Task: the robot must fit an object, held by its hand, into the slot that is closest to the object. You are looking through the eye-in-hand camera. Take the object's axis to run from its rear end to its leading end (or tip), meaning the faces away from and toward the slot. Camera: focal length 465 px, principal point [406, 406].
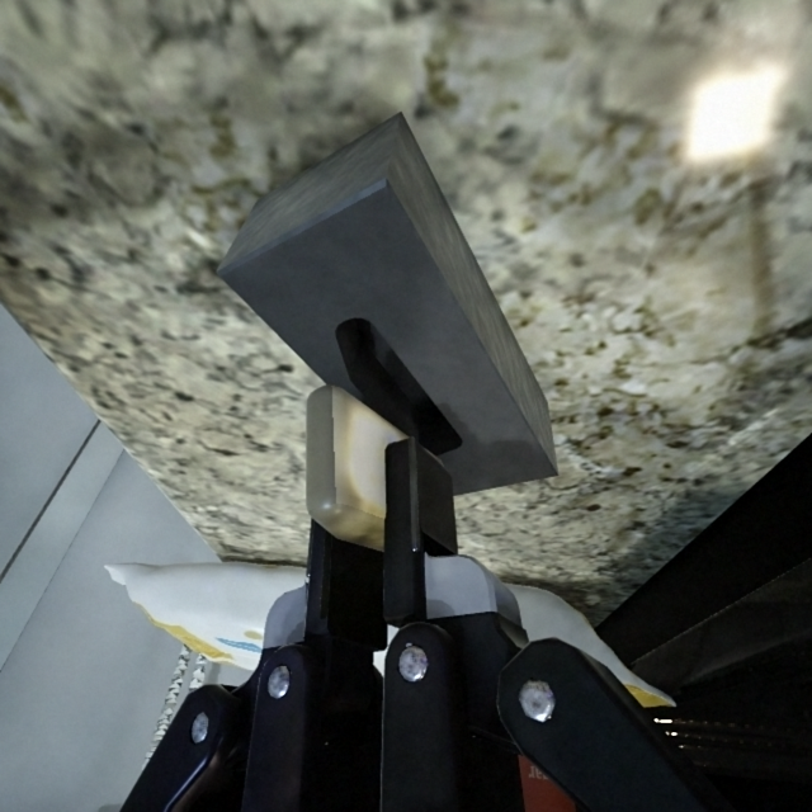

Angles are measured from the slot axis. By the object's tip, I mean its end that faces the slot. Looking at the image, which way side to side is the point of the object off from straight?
Left
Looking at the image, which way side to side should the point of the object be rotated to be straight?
Right
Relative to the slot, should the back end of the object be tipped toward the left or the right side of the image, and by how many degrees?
Toward the left side, 12 degrees
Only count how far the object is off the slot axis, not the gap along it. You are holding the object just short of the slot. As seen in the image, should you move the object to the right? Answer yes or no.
Yes
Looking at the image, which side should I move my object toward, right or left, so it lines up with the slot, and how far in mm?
Right, 4 mm
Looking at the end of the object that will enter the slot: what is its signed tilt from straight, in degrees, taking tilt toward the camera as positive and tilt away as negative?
7°
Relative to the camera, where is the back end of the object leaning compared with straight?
Away from the camera
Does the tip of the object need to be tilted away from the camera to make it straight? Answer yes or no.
yes
